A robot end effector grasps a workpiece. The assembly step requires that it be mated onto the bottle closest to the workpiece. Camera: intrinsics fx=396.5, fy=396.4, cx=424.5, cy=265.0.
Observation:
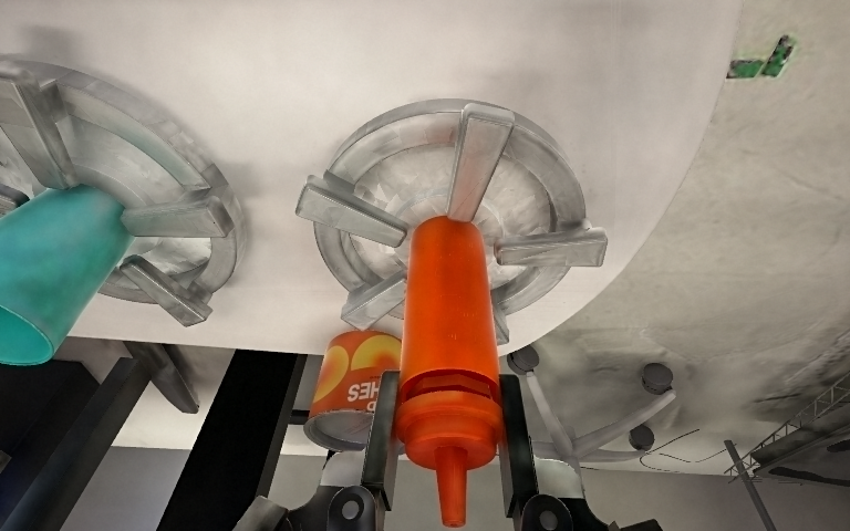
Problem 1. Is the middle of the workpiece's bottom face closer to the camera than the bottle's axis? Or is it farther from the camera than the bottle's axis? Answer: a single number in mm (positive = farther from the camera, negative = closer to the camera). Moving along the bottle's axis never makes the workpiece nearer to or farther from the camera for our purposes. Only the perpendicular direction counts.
0

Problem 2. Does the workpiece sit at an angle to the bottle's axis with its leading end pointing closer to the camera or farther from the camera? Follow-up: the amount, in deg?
Closer, 1°
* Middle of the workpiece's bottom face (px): (449, 417)
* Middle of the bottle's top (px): (450, 407)
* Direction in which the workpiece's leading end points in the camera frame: [0.04, -0.69, 0.72]
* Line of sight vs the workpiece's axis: 65°
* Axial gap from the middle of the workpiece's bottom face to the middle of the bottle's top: 3 mm
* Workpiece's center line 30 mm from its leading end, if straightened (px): (450, 523)
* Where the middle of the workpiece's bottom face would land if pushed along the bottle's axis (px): (449, 408)
